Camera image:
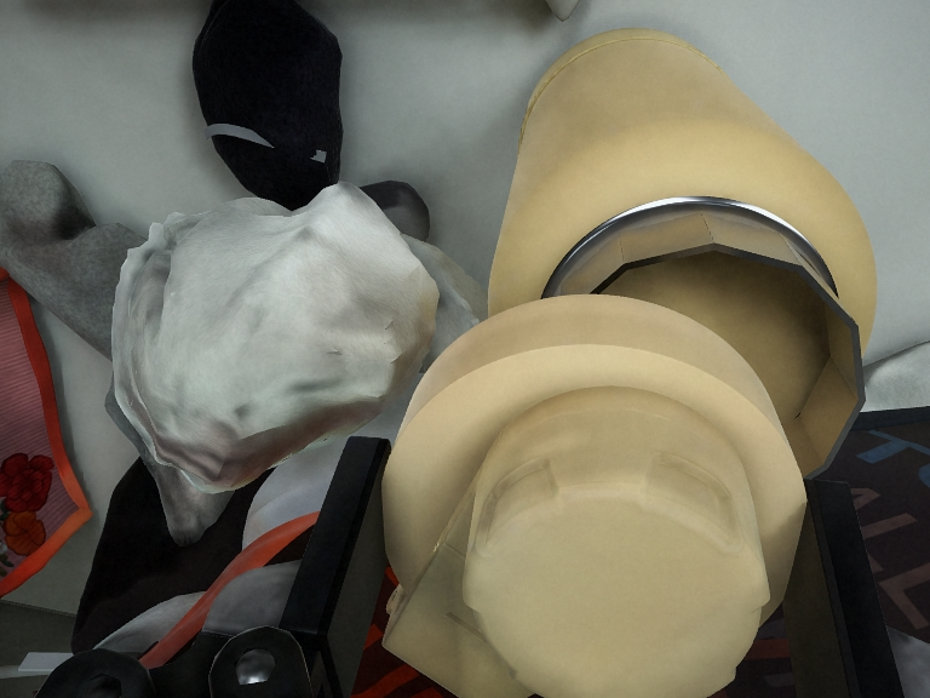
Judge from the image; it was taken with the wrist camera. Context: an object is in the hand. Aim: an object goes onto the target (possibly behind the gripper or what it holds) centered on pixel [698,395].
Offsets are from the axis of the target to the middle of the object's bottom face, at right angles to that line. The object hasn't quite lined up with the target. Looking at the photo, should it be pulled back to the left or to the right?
It should be pulled back to the right.
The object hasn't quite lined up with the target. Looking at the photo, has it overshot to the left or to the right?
It has overshot to the left.
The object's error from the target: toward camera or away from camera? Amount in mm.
Away from camera, 2.0 mm.
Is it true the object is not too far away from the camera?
No
